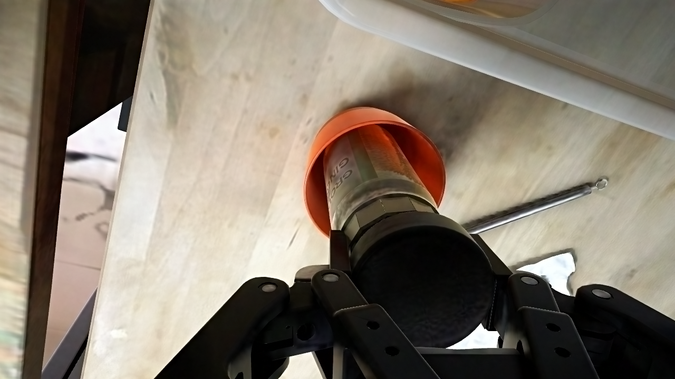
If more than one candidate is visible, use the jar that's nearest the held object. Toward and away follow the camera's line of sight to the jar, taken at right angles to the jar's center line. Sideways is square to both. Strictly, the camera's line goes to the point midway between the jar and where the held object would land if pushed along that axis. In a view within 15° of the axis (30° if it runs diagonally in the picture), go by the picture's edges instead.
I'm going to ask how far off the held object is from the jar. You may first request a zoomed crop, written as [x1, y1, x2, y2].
[290, 129, 540, 379]
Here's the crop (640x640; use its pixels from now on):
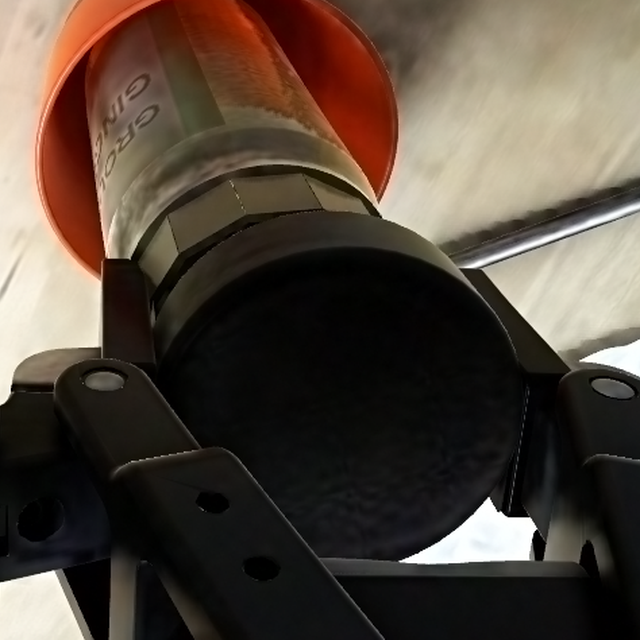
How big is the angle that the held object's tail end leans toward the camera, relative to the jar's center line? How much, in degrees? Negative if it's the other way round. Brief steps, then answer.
If it were straight, the held object would be seen about 42° from end-on
It's seen about 31° from end-on
Its tail end leans 42 - 31 = 11° toward the camera, so its leading end points away from the camera
Answer: 11
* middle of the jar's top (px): (278, 329)
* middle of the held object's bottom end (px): (315, 367)
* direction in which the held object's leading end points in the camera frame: [-0.02, -0.29, 0.96]
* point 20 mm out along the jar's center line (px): (315, 418)
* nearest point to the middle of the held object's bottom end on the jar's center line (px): (296, 373)
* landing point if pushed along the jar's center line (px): (295, 323)
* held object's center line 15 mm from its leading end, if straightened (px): (347, 440)
